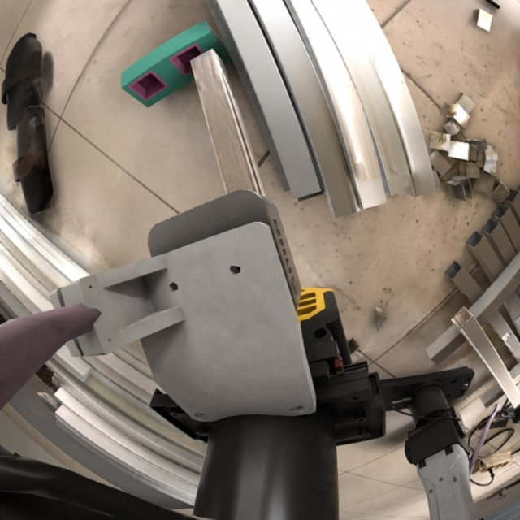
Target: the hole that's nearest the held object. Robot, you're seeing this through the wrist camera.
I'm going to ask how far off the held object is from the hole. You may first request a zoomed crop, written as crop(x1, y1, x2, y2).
crop(130, 0, 260, 130)
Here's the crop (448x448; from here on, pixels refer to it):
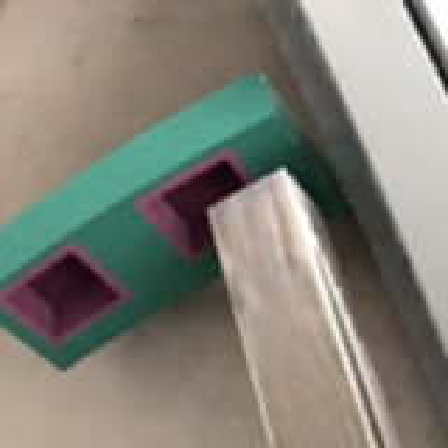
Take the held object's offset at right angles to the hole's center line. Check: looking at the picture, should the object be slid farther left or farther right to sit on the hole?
Farther left
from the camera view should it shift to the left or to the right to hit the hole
to the left
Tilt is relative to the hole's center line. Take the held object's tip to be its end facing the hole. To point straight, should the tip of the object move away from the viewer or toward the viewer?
away
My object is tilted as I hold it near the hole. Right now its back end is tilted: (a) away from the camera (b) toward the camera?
a
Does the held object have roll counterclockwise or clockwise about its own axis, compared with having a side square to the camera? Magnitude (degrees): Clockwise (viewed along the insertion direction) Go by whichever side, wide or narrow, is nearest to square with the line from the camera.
Counterclockwise, 17 degrees
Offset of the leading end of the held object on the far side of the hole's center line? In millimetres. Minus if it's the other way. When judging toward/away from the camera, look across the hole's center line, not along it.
-0.2
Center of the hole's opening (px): (208, 207)
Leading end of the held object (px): (265, 211)
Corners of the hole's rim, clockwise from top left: (145, 203), (225, 158), (267, 213), (192, 254)
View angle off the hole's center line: 37 degrees
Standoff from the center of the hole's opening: 9.4 mm
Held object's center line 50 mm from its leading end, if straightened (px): (305, 335)
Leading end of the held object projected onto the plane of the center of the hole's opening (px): (259, 192)
